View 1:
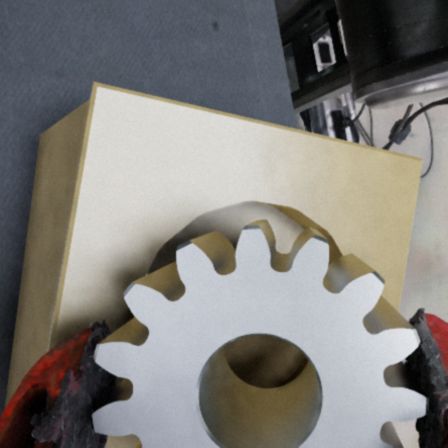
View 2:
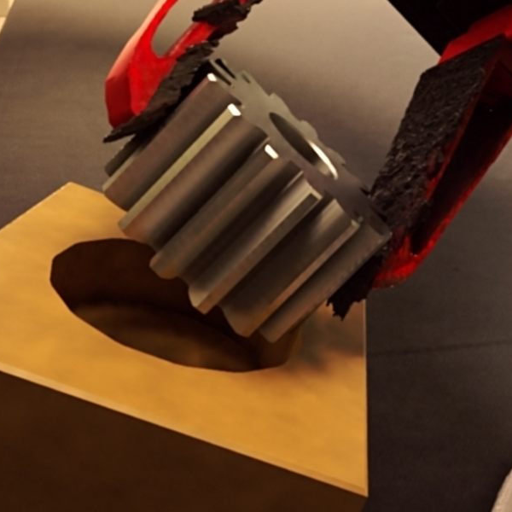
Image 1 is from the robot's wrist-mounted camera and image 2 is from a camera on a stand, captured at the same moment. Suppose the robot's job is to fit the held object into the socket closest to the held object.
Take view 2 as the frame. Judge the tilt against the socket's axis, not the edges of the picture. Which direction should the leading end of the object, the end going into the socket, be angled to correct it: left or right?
right
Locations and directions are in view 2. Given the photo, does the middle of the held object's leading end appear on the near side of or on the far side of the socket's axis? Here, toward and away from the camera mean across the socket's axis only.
far side
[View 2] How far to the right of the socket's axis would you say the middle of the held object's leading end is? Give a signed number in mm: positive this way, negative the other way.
0
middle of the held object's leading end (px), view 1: (267, 343)
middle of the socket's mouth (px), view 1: (253, 318)
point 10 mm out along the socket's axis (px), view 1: (272, 333)
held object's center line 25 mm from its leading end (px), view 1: (259, 396)
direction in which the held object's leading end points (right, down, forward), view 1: [-0.01, 0.00, 1.00]
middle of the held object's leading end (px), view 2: (202, 248)
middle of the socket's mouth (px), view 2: (182, 298)
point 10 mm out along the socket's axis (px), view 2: (202, 246)
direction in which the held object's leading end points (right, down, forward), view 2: [-0.70, 0.70, 0.12]
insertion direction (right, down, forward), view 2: [-0.38, 0.91, 0.19]
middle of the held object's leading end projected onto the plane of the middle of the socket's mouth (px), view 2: (185, 293)
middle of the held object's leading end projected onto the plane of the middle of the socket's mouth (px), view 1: (251, 329)
